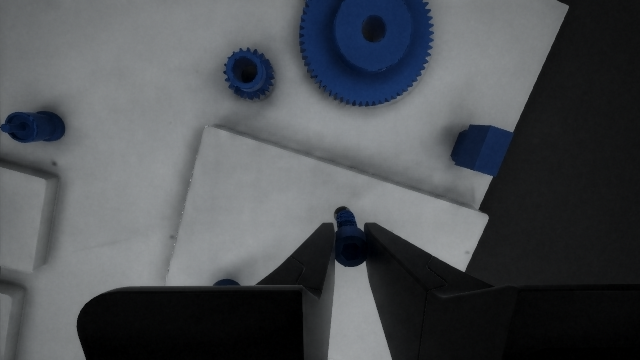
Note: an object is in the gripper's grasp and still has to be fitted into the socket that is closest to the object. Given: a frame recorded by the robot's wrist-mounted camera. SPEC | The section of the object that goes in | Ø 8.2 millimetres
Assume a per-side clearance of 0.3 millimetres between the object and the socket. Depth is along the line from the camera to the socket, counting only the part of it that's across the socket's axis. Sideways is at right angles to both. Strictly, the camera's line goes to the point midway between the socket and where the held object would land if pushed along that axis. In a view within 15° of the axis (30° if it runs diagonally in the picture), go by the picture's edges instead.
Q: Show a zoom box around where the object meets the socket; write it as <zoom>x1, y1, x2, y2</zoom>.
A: <zoom>300, 160, 400, 260</zoom>
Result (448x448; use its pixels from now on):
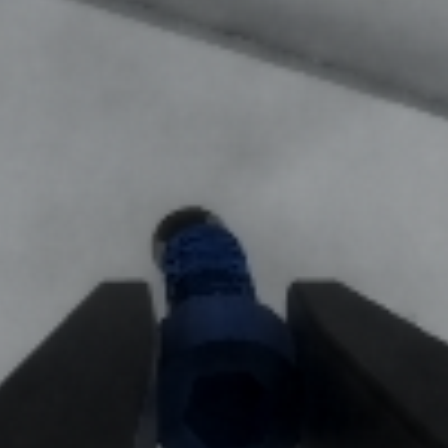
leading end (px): (203, 259)
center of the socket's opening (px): (191, 246)
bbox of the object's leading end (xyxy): [161, 221, 244, 297]
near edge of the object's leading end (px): (186, 224)
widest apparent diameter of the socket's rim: 79 px
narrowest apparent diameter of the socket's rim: 74 px
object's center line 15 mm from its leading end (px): (216, 331)
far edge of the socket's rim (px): (207, 279)
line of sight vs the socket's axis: 21°
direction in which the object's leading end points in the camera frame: [0.00, -0.29, 0.96]
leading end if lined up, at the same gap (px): (217, 302)
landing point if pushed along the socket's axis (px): (178, 207)
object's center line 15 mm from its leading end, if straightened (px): (230, 317)
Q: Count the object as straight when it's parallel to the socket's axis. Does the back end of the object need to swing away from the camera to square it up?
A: No
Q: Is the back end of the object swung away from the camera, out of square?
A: Yes
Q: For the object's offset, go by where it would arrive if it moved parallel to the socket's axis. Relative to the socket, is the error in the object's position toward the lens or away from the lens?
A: Toward the lens
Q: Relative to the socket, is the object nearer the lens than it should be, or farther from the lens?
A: Nearer
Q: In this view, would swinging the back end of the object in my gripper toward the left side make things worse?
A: Yes
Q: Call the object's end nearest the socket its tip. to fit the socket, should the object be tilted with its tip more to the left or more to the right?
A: left
